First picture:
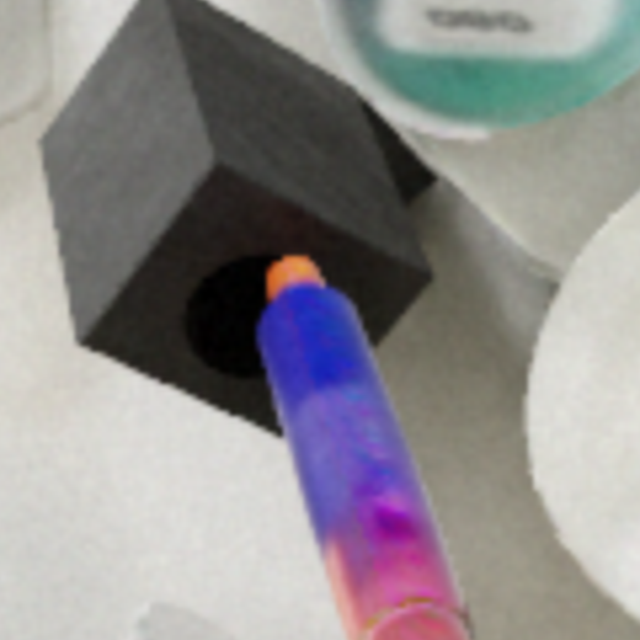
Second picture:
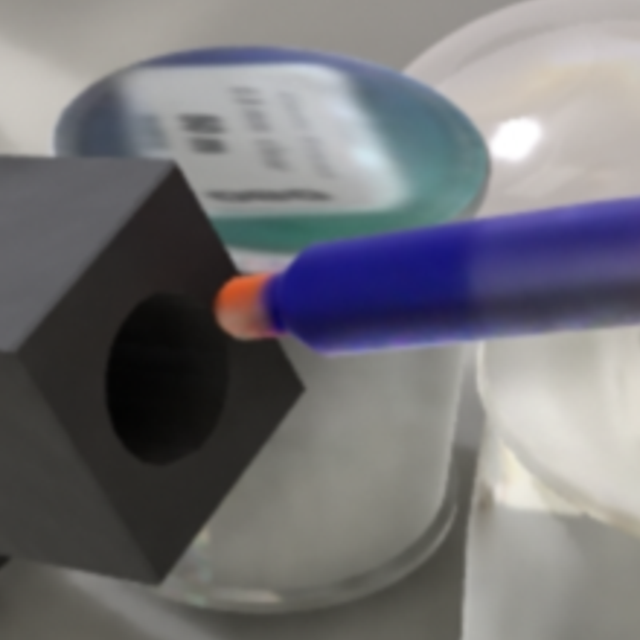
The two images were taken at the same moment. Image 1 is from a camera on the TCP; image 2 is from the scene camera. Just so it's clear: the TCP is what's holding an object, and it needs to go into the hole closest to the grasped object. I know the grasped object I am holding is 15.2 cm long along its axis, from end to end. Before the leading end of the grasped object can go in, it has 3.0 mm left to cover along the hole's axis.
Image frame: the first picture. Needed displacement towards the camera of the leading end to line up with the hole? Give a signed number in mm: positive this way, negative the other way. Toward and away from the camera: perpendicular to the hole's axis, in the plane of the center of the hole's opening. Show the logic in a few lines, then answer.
The first picture: leading end at (291, 274), hole at (257, 317)
The second picture: leading end at (229, 309), hole at (168, 378)
Let g be the gap along the axis, d the offset away from the first picture's camera, and s the offset to the right in the first picture
s ≈ 4.6 mm
In the first picture it looks -3.1 mm out along the axis: 0.6 g + 0.8 d - 0.01 s = -3.1
In the second picture it looks -6.7 mm across the axis (down is positive): 0.99 d - 0.15 s = -6.7
Solving: g = 3.0 mm, d = -6.1 mm
Answer: -6.1
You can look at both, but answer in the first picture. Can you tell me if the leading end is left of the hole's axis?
No
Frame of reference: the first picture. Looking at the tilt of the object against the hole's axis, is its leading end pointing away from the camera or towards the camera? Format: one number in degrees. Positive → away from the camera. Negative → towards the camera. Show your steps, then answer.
If it were straight, the object would be seen about 36° from end-on
It's seen about 28° from end-on
Its tail end leans 36 - 28 = 8° towards the camera, so its leading end points away from the camera
Answer: +8
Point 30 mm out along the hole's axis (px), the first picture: (313, 501)
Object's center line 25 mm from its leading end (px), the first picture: (333, 396)
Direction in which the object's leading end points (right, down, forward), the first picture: [-0.16, -0.55, 0.82]
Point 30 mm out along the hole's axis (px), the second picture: (429, 407)
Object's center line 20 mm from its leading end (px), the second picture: (398, 290)
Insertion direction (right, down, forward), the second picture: [-0.73, 0.02, 0.68]
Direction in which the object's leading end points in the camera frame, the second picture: [-0.73, 0.16, 0.67]
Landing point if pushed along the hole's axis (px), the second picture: (205, 307)
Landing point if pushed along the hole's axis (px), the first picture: (286, 258)
